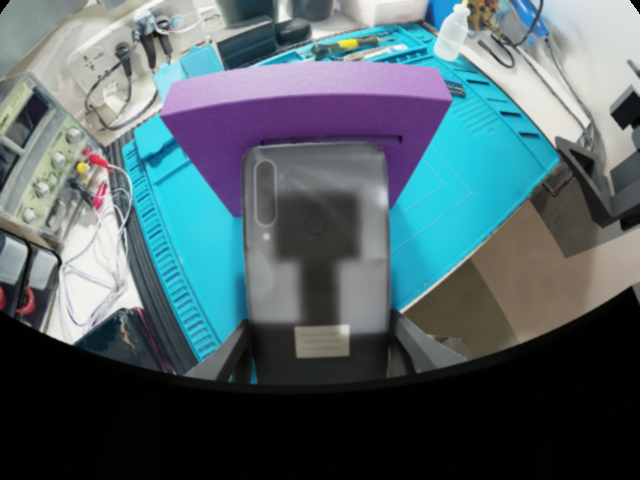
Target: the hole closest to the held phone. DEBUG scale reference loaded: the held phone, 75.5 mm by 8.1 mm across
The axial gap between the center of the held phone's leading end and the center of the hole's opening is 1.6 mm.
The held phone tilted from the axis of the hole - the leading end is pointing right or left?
Right
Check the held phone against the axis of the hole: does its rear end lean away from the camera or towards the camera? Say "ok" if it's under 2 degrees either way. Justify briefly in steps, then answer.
If it were straight, the held phone would be seen about 52° from end-on
It's seen about 72° from end-on
Its rear end leans 72 - 52 = 20° away from the camera, so its leading end points towards the camera
=> Away
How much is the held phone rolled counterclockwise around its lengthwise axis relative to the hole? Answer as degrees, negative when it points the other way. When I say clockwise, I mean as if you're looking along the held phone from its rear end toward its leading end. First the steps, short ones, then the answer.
Across its leading end, its midline runs from (250, 147) to (375, 142)
Matched to the hole, that would run from (250, 147) to (375, 142)
So it's rolled about 0°
=> 0
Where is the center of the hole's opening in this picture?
(332, 140)
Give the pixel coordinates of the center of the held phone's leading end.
(313, 143)
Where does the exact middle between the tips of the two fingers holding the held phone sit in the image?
(319, 323)
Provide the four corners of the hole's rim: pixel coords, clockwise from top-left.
(259, 139), (404, 135), (400, 145), (262, 149)
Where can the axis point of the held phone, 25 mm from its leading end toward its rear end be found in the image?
(314, 190)
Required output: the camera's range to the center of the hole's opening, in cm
14.5 cm
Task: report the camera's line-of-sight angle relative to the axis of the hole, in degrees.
52
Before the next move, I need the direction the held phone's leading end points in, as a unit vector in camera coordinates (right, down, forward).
[-0.04, -1.00, -0.04]
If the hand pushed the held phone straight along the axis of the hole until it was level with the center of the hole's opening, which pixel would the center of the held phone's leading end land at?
(313, 141)
